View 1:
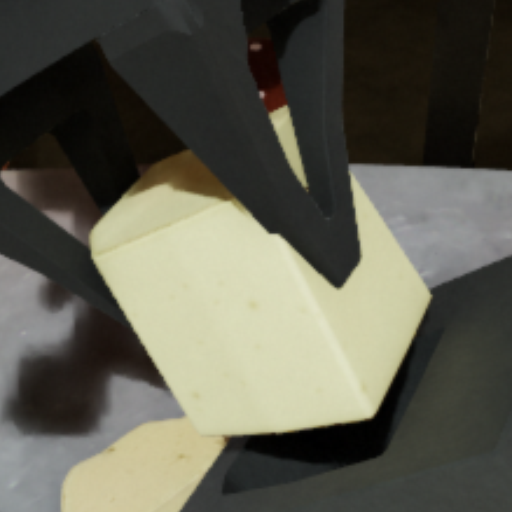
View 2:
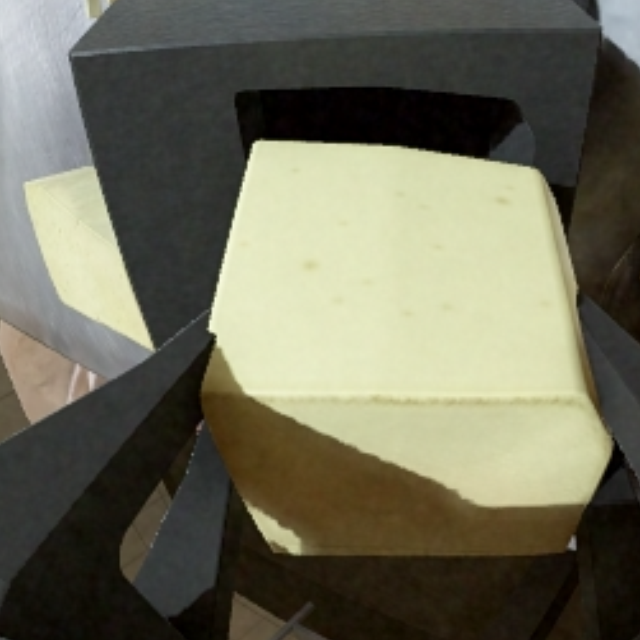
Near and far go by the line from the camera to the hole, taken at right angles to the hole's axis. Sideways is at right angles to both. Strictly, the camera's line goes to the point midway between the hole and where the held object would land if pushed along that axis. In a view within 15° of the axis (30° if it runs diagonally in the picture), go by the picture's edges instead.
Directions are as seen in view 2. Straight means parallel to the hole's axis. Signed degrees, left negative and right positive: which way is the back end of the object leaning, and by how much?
-9°

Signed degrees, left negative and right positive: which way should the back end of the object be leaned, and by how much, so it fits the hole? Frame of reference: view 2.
+9°

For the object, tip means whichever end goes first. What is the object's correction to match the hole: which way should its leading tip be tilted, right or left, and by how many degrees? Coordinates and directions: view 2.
Left, 9 degrees

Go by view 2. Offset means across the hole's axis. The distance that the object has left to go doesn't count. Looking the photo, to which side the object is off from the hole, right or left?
Right

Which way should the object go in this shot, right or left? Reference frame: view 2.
It should go left.

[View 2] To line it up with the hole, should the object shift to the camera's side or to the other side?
the camera's side

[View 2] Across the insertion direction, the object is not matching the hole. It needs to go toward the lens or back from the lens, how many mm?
Toward the lens, 8.1 mm.

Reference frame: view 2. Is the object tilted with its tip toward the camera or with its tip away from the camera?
It's tilted 2° with its tip away from the camera.
